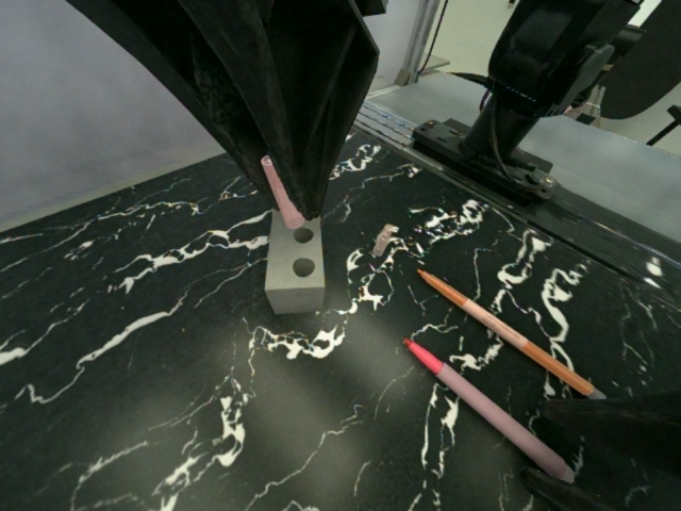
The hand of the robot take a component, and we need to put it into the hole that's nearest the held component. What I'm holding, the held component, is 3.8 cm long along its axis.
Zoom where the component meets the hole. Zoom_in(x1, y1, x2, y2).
zoom_in(240, 170, 360, 290)
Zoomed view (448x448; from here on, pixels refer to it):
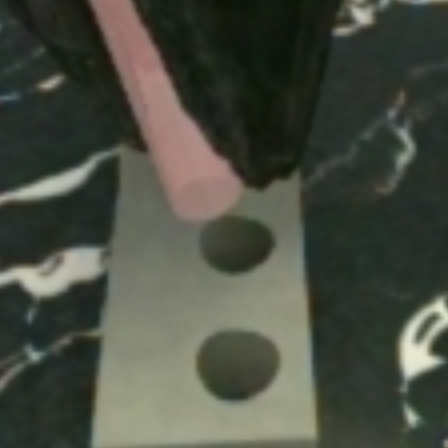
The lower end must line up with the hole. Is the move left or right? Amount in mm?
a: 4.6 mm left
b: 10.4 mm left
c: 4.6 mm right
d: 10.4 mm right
c
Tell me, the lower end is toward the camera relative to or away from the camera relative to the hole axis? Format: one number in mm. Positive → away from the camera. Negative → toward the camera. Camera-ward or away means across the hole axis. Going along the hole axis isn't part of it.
-6.1
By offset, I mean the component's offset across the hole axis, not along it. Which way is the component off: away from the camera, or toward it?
toward
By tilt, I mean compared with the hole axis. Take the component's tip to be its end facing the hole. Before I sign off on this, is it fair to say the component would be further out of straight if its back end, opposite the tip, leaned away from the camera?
Yes
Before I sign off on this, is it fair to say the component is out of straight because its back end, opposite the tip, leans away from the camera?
Yes
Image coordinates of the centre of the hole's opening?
(236, 243)
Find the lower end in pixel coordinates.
(205, 196)
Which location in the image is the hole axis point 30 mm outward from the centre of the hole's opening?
(230, 120)
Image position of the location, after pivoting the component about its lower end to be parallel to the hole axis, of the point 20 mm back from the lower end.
(196, 98)
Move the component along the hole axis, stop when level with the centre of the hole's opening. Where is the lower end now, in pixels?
(212, 270)
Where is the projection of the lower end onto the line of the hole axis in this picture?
(232, 168)
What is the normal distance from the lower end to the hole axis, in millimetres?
7.7 mm
